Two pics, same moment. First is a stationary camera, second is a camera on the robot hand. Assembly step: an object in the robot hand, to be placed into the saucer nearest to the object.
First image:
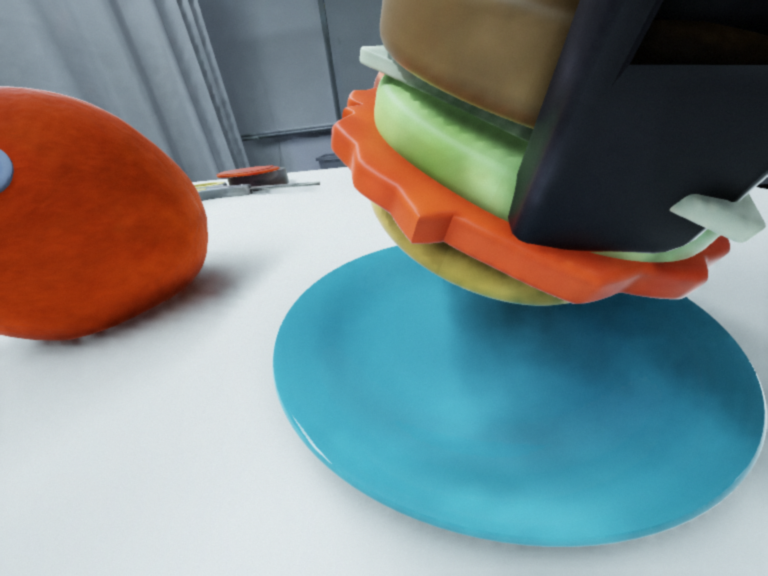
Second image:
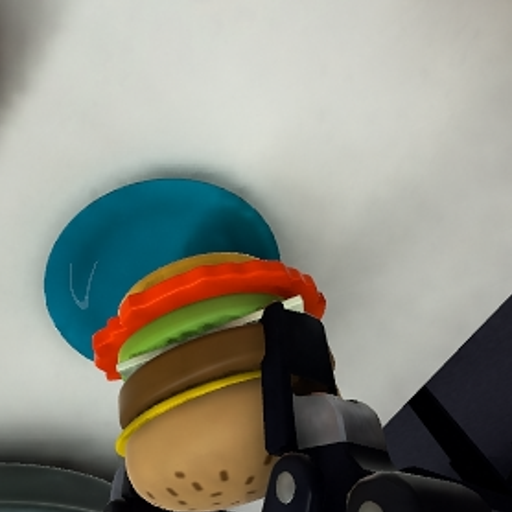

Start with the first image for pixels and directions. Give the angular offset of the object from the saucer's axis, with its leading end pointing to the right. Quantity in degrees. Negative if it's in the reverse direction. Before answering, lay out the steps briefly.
Leading end at x=484, y=218
20 mm back along its center line: x=523, y=138
If it were straight, that would be at x=490, y=131
The difference has a component of 33.1 px to the right
At about 4.95 px/mm, that's 33.1 / 4.95 = 6.7 mm
Its rear end leans asin(6.7 / 20) = 20° that way, so its leading end points to the left
=> -20
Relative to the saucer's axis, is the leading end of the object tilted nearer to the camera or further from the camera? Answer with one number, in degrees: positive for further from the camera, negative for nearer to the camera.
15
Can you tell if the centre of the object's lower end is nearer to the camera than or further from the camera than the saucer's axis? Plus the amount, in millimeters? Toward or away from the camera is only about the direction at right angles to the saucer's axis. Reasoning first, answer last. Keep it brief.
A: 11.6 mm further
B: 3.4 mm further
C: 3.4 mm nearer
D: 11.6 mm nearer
The first image: leading end at x=484, y=218, saucer at x=468, y=301
The second image: leading end at x=201, y=297, saucer at x=171, y=287
Let g be the gap along the axis, d the offset away from the first image's camera, and s the offset to the right in the first image
s ≈ 2.7 mm
In the first image it looks 21.9 mm out along the axis: 0.85 g + 0.53 d - 0.01 s = 21.9
In the second image it looks 5.5 mm out along the axis: 0.55 g - 0.55 d + 0.63 s = 5.5
Solving: g = 18.5 mm, d = 11.6 mm
=> A
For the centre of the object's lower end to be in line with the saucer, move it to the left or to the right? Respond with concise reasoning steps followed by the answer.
Leading end at x=484, y=218, saucer at x=468, y=301
Gap along the axis ≈ 18.5 mm
Pushed straight in, it lands at x=479, y=280
Its miss has a component of 10.4 px to the right
Scale that way ≈ 3.8 px/mm
Offset = 10.4 / 3.8 = 2.7 mm
=> Left
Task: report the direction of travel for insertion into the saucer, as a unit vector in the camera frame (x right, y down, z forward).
[0.10, 0.87, 0.48]
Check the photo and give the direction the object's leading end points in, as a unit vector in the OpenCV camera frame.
[-0.16, 0.66, 0.74]
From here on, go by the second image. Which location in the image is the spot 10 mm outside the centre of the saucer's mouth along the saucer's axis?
x=172, y=301
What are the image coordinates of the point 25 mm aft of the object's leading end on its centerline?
x=214, y=360
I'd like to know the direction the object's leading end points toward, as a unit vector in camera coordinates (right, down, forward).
[-0.25, -0.74, 0.62]
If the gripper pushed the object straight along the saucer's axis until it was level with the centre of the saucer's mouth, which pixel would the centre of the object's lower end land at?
x=195, y=272
